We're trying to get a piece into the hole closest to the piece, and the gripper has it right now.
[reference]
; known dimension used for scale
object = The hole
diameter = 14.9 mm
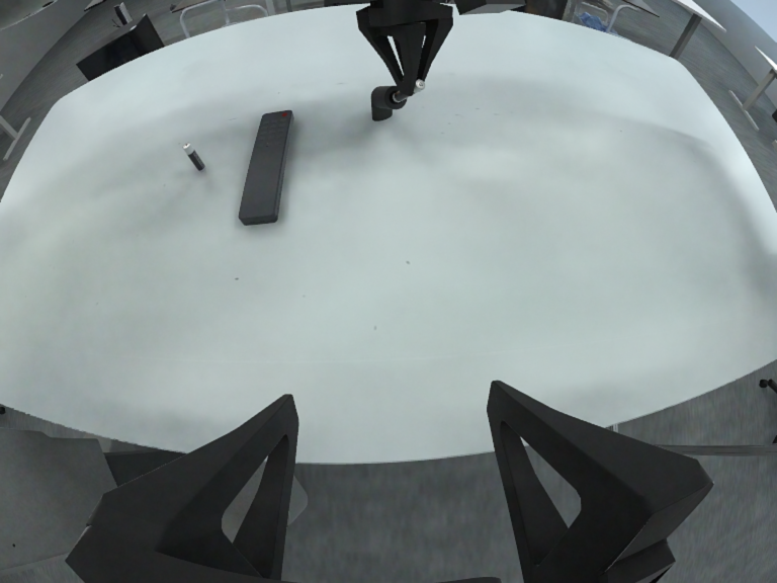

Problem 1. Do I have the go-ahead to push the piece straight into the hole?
Not yet. Swing the piece's rear end 18.8° toward the bottom of the picture and 5.0° to the near side, pivoting on its leading end. Then slide it straight in.
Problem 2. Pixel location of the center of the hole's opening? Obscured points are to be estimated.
(395, 97)
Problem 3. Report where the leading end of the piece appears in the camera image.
(396, 97)
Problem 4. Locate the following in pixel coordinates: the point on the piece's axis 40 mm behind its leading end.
(418, 85)
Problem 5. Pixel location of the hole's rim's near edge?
(389, 97)
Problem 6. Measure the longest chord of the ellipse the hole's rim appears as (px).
14 px
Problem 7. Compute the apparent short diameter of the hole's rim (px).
14 px
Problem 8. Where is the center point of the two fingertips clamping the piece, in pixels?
(410, 92)
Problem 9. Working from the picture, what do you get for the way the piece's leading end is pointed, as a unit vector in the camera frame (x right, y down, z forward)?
[-0.46, -0.20, 0.86]
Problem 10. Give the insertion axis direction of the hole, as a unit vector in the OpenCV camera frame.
[-0.39, -0.51, 0.76]
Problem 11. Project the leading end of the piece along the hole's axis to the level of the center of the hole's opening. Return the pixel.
(395, 97)
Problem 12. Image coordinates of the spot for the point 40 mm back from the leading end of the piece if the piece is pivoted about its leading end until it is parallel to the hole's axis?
(415, 99)
